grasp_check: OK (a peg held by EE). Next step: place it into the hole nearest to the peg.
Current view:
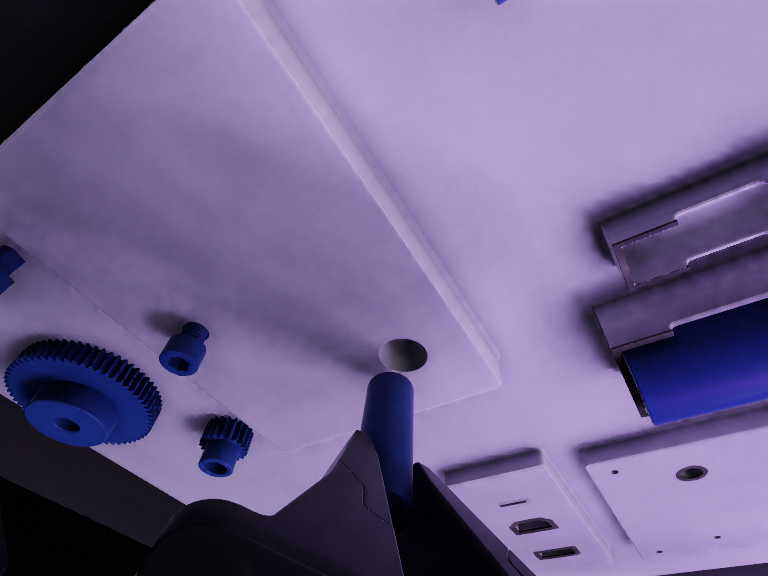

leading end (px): x=390, y=390
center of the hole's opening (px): x=403, y=356
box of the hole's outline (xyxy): [379, 339, 427, 372]
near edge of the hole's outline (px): x=404, y=339
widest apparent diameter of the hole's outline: 48 px
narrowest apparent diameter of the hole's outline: 33 px
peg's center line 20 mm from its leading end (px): x=386, y=431
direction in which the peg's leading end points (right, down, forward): [0.07, -0.41, 0.91]
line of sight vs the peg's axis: 37°
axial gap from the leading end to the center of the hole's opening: 10.2 mm
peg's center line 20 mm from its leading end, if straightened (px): x=386, y=442
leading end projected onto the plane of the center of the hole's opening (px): x=392, y=367
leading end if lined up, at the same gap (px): x=401, y=379
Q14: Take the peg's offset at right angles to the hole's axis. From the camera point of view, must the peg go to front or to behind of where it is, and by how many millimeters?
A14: To front, 6.5 mm
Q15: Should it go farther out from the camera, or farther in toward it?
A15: Farther in toward the camera, 6.5 mm.
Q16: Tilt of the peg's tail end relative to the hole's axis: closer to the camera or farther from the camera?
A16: closer
